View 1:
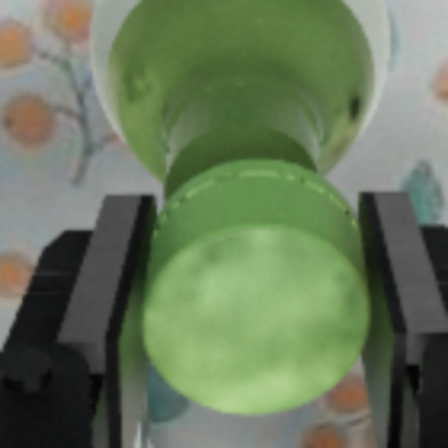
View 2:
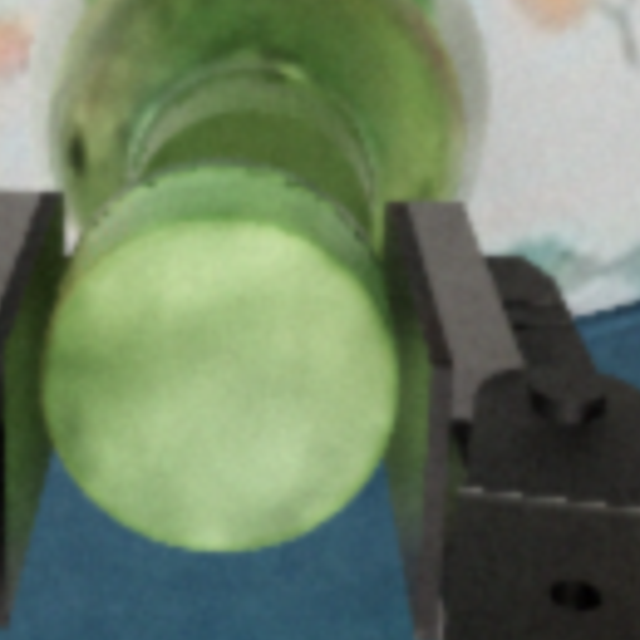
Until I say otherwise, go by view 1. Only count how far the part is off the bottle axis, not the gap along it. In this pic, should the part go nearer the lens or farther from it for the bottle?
Farther

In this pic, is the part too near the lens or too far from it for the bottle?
Too near

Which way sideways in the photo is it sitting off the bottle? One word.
right

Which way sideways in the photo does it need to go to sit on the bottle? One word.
left
